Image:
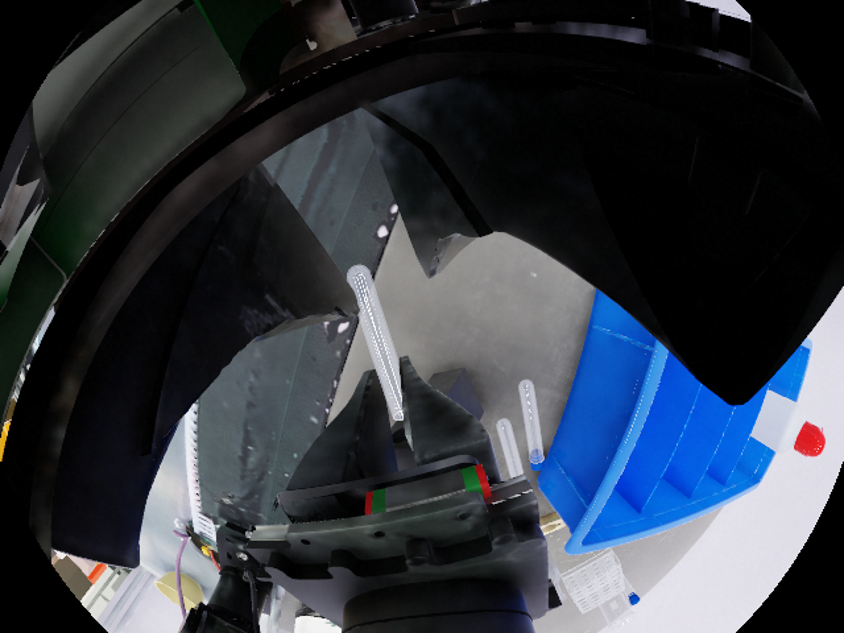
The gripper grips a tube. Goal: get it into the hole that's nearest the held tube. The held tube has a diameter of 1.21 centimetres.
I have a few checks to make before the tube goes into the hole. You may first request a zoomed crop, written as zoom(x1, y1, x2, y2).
zoom(330, 320, 480, 470)
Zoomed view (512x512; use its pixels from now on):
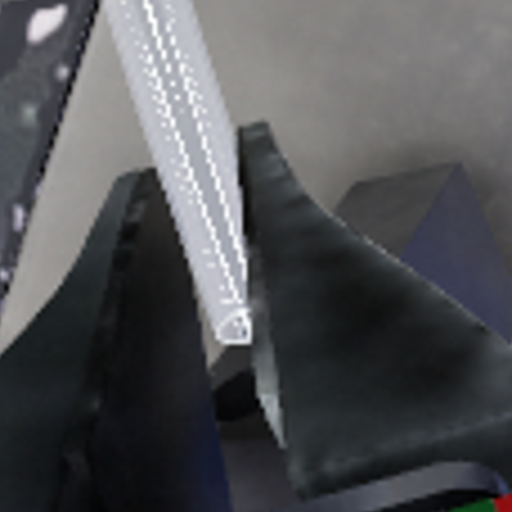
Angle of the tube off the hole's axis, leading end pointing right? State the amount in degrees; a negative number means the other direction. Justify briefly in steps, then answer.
Leading end at (255, 323)
30 mm back along its center line: (189, 131)
If it were straight, that would be at (163, 146)
The difference has a component of 30.3 px right
At about 7.19 px/mm, that's 30.3 / 7.19 = 4.2 mm
Its back end leans asin(4.2 / 30) = 8° that way, so its leading end points left
Final answer: -8
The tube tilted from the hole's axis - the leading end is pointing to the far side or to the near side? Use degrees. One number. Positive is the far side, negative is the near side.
-3
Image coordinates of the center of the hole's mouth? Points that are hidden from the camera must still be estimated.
(245, 392)
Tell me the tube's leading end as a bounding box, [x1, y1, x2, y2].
[216, 304, 294, 343]
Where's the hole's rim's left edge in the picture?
(205, 413)
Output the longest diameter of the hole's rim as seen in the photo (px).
91 px
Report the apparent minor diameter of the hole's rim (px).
43 px
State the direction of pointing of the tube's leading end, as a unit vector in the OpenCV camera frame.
[0.29, 0.95, 0.09]
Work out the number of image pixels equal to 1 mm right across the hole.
6.5
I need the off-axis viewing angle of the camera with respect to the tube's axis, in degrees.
68°
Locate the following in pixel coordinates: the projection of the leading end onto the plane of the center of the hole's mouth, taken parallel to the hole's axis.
(286, 381)
